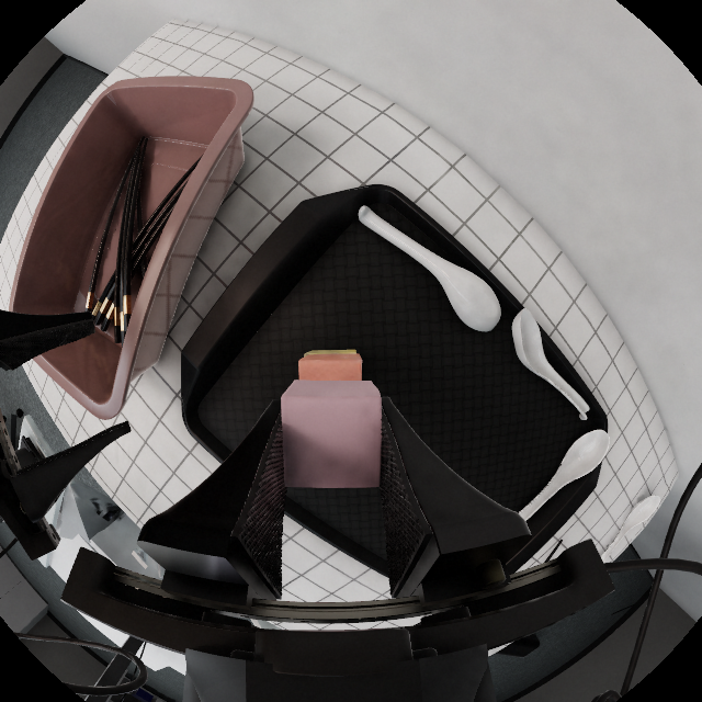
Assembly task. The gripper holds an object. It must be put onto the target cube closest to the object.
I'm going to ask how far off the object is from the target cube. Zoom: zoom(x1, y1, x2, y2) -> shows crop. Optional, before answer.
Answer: zoom(250, 350, 400, 500)
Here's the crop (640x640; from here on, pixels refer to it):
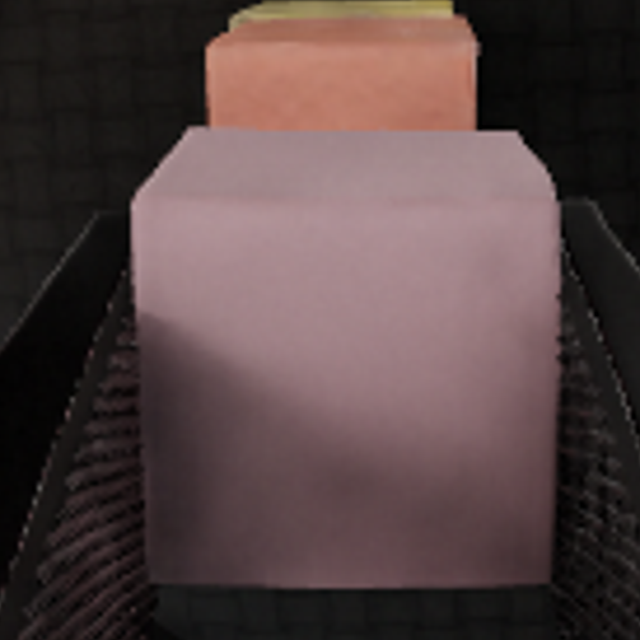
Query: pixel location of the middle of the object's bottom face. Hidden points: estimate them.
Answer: (351, 288)
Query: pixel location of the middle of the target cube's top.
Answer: (342, 174)
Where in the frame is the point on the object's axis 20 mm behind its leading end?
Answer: (350, 350)
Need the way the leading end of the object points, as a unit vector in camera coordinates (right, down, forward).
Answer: [-0.05, -0.07, 1.00]
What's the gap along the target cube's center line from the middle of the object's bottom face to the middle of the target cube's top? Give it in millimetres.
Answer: Hard to tell when looking along the axis: probably 29 to 47 mm. A look from the side would help.
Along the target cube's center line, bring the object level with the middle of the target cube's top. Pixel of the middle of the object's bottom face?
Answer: (369, 216)
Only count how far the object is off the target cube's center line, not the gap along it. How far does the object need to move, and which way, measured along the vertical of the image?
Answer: 5.4 mm toward the top
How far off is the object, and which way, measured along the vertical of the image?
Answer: 5.4 mm toward the bottom
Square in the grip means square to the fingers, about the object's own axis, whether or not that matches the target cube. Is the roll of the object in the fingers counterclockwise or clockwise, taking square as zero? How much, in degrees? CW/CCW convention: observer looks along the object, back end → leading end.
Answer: 1° clockwise
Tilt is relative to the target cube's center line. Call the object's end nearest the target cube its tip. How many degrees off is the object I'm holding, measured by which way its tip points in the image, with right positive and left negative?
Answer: -4°
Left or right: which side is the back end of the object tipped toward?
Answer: Right
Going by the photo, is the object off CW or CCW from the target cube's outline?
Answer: It's off 2° CW.
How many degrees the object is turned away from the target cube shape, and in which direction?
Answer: 2° clockwise
